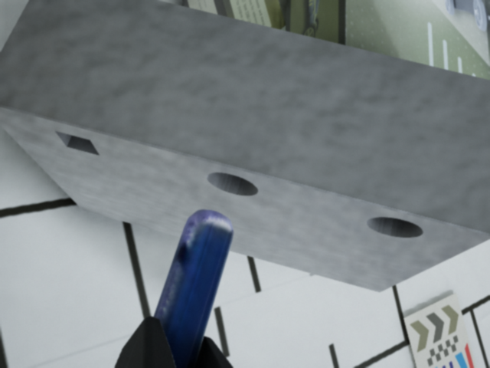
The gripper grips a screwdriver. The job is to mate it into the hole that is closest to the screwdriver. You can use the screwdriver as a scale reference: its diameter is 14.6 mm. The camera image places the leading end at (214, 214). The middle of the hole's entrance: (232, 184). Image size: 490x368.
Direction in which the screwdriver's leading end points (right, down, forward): [0.26, -0.87, 0.42]
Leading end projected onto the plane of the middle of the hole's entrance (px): (224, 182)
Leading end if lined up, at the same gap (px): (222, 216)
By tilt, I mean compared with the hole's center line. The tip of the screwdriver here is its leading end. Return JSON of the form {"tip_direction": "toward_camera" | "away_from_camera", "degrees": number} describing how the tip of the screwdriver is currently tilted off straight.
{"tip_direction": "away_from_camera", "degrees": 4.5}
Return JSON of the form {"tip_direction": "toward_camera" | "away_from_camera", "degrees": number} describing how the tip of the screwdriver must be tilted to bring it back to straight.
{"tip_direction": "toward_camera", "degrees": 4.5}
